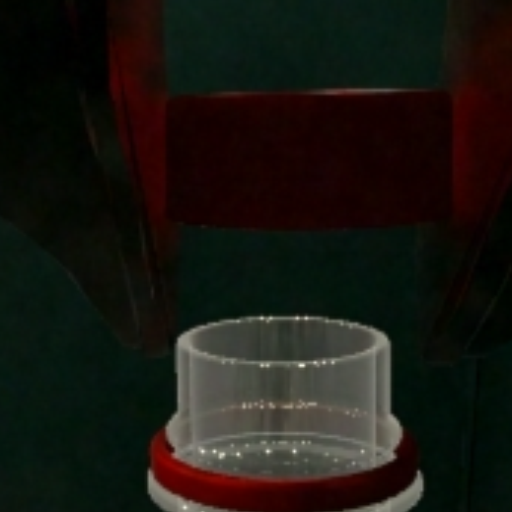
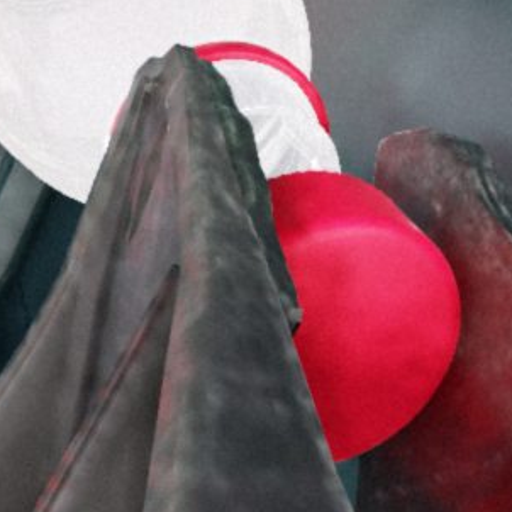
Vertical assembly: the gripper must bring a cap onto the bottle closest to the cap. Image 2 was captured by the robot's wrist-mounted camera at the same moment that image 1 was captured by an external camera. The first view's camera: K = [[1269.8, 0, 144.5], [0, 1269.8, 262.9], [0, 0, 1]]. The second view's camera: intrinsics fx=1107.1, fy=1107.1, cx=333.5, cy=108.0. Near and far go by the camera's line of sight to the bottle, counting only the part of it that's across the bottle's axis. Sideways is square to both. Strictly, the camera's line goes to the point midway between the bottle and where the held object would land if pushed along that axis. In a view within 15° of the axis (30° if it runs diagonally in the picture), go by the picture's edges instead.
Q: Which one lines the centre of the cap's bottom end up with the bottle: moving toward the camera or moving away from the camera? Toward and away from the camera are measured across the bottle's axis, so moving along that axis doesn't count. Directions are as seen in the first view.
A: away
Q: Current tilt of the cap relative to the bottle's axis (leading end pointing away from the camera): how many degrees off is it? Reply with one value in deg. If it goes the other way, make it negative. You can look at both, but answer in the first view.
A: -1
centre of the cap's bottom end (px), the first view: (307, 213)
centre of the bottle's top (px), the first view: (281, 338)
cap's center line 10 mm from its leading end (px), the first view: (306, 122)
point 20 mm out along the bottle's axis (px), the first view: (280, 167)
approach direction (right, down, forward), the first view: [0.03, 0.99, 0.17]
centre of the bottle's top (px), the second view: (253, 193)
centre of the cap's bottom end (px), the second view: (295, 292)
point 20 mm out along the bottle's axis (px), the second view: (307, 266)
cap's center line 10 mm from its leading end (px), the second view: (327, 334)
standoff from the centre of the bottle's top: 15.3 mm
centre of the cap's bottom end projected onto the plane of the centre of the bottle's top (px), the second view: (255, 235)
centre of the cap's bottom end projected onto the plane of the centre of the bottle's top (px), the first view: (308, 348)
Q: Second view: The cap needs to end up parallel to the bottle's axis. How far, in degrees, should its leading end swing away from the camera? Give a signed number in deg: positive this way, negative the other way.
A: -1
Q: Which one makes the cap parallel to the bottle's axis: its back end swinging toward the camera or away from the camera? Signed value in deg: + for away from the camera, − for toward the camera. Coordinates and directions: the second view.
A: 1
